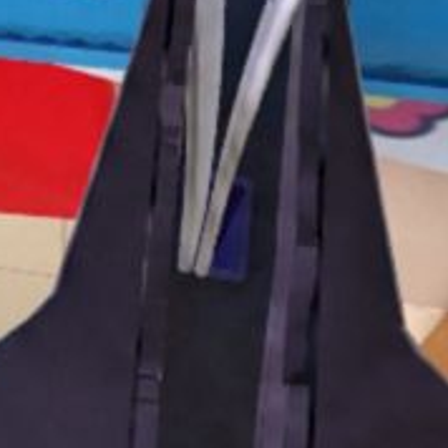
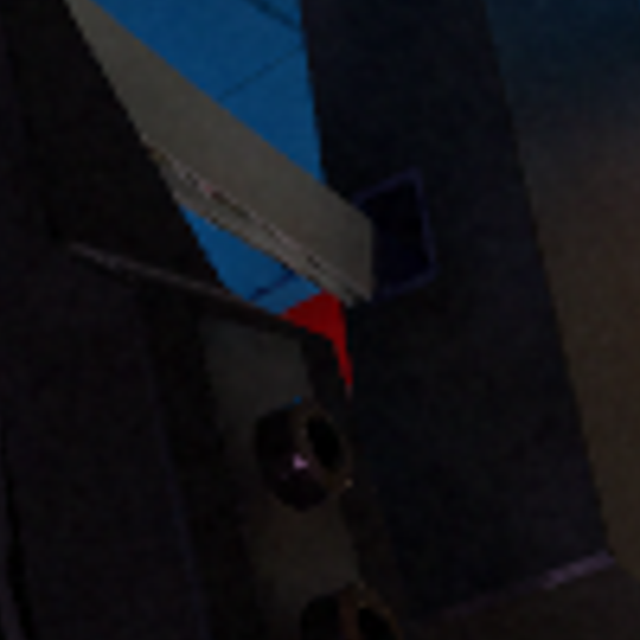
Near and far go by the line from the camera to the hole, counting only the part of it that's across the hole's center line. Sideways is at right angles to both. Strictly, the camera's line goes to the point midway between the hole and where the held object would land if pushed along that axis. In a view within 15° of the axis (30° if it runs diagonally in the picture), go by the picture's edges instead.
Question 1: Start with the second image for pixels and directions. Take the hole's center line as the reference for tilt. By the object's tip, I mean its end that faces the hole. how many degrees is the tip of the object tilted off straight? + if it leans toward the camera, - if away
+5°

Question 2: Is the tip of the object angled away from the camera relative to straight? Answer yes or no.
no

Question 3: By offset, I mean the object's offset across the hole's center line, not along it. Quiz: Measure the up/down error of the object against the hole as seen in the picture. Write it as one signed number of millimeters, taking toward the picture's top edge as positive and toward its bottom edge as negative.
-3.6 mm

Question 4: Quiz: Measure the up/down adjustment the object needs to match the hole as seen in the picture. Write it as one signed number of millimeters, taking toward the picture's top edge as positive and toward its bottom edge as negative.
+3.6 mm

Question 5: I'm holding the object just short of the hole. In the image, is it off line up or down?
down

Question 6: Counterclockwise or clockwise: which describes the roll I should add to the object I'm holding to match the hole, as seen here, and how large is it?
Counterclockwise, 7°.

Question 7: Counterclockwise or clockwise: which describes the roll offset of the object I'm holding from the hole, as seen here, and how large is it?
Clockwise, 7°.

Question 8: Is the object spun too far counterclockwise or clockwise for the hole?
Clockwise

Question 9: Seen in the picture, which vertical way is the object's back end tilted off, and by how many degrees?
Down, 4°

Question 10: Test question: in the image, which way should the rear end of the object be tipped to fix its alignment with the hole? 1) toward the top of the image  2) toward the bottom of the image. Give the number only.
1

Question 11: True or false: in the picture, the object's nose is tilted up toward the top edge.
True

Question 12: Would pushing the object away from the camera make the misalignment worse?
No

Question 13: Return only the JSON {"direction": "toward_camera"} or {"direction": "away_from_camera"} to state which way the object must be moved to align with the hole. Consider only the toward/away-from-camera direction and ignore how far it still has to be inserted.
{"direction": "away_from_camera"}

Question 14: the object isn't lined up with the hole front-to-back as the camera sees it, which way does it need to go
back, away from the camera
